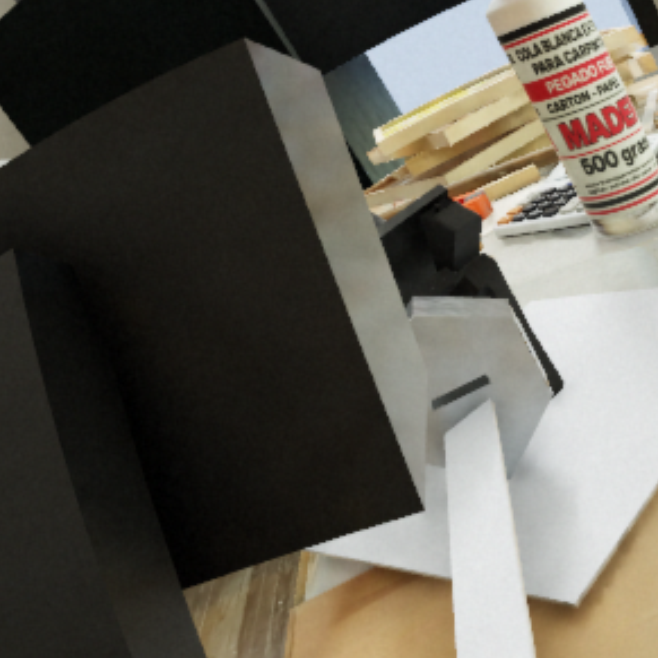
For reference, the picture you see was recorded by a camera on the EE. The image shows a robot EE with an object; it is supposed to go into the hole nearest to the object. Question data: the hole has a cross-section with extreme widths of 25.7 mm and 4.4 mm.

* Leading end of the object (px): [468, 418]
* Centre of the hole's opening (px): [459, 392]
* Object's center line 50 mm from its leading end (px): [476, 488]
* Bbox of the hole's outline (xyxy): [427, 373, 491, 411]
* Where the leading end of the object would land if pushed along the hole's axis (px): [468, 414]

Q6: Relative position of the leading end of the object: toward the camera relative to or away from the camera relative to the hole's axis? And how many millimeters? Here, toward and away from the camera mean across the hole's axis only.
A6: Away, 10.3 mm

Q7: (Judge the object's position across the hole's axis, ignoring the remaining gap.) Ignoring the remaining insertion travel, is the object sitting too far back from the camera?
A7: Yes.

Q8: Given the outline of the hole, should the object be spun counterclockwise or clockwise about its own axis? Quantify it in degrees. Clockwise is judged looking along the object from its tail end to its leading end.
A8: Clockwise, 14.6°

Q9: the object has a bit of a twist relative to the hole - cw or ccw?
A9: ccw

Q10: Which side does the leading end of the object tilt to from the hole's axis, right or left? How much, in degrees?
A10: Right, 1.0°
